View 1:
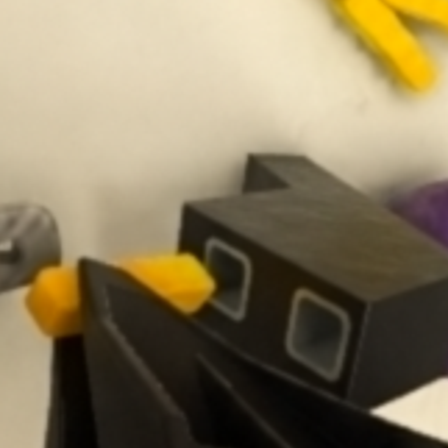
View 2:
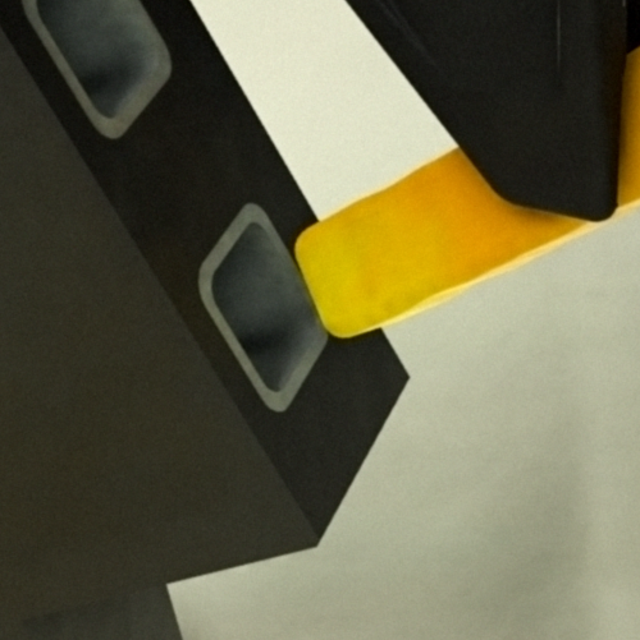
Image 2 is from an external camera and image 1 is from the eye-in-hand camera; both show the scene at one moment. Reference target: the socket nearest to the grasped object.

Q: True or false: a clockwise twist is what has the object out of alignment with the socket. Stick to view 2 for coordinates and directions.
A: True
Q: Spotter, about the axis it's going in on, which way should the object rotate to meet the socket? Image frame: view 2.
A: Counterclockwise
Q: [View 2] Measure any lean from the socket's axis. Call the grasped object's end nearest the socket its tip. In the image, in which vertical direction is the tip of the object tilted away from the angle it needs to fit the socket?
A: Down
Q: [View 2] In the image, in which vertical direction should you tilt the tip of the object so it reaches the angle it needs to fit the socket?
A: Up
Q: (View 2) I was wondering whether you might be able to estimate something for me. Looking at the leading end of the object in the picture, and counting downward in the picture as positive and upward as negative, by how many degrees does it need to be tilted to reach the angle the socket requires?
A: -7°
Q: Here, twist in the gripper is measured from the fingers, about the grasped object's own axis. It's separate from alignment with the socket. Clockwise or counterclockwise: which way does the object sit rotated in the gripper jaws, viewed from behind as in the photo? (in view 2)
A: Clockwise
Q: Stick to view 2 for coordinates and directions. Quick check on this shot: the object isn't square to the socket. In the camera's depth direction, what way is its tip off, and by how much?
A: Away from the camera, 11°
